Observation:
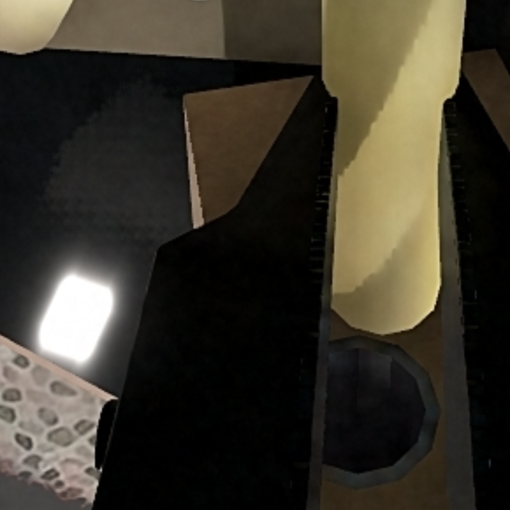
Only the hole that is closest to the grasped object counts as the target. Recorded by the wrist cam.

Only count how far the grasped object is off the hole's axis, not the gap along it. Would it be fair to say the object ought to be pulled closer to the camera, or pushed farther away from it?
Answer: pulled

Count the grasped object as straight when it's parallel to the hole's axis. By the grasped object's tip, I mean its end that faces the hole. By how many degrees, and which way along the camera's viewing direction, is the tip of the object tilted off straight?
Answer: 2° away from the camera

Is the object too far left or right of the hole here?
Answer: right
